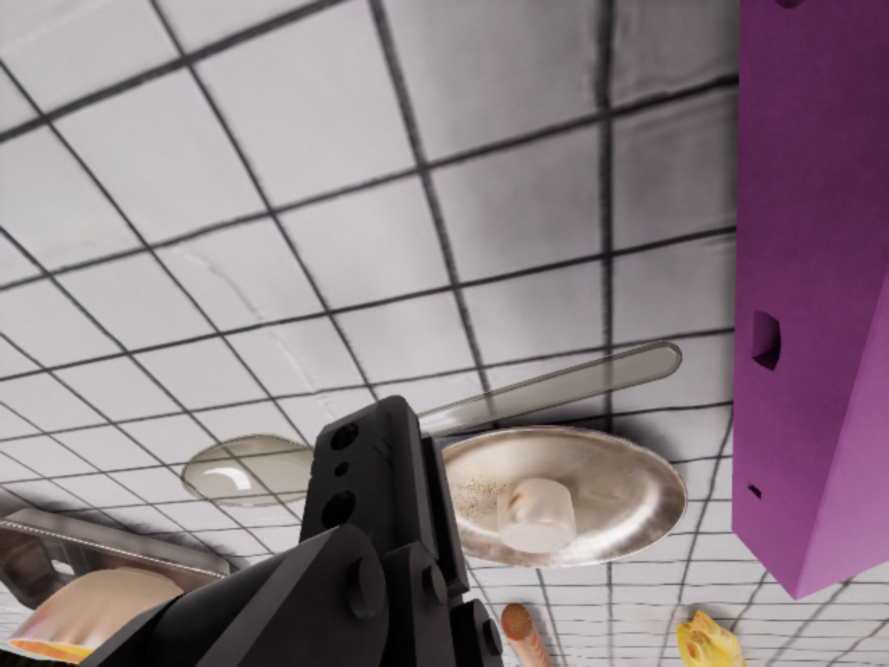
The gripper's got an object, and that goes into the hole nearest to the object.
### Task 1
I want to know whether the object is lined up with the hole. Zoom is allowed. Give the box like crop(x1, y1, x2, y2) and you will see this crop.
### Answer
crop(490, 190, 810, 510)
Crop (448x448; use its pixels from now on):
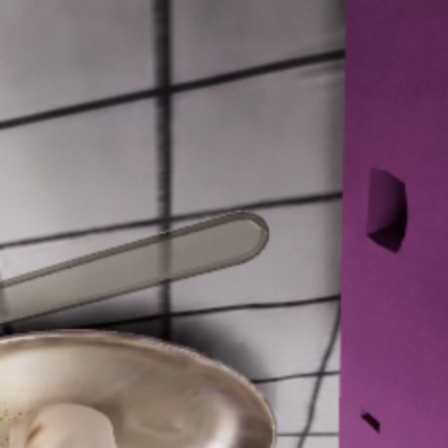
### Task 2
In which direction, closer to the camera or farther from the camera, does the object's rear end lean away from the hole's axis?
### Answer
farther
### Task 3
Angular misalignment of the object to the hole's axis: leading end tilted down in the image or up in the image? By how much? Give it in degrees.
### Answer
down, 11°
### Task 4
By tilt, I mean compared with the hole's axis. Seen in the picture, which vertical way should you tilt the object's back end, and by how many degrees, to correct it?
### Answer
Down, 11°
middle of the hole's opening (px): (386, 212)
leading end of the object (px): (270, 230)
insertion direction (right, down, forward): [0.89, -0.45, -0.06]
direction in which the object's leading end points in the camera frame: [0.91, -0.31, -0.27]
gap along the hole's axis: 15 mm
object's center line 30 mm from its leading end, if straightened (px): (82, 320)
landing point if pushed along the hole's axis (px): (367, 183)
